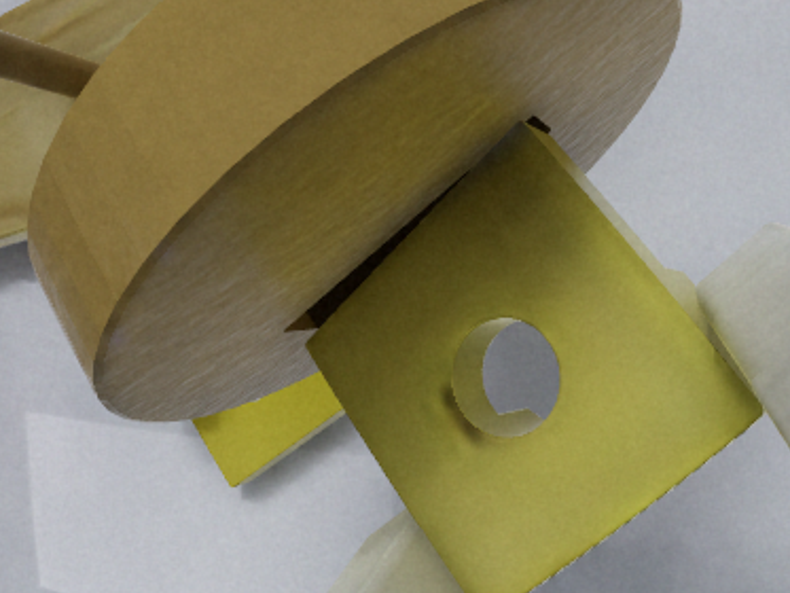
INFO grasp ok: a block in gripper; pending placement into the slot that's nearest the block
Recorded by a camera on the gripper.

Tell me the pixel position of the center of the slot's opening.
(415, 231)

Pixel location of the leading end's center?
(421, 242)

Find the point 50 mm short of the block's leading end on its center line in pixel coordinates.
(622, 517)

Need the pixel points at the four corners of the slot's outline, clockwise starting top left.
(281, 332), (533, 114), (552, 129), (318, 328)

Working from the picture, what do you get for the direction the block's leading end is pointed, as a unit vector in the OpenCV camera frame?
[-0.55, -0.72, 0.42]

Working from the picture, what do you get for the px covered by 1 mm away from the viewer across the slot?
1.8

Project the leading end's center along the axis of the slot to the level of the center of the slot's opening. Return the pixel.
(410, 228)

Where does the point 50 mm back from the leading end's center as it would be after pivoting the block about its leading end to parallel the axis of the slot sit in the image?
(621, 513)

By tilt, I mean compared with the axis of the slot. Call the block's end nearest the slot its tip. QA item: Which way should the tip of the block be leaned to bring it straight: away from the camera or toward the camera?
The tip should be leaned 10° toward the camera.

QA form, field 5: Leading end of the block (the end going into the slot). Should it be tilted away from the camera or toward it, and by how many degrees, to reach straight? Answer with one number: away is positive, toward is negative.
-10°

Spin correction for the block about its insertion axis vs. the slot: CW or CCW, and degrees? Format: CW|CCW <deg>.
CW 7

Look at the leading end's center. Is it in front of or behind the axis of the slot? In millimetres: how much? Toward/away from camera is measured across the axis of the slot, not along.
in front, 2.9 mm

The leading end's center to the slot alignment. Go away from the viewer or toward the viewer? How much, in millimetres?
away, 2.9 mm

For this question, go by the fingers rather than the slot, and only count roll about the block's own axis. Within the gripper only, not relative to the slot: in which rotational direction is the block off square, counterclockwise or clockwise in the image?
Counterclockwise

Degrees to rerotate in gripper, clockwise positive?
+8°

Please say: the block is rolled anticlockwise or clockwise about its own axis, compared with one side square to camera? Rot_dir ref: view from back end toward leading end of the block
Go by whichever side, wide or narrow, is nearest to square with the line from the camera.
anticlockwise
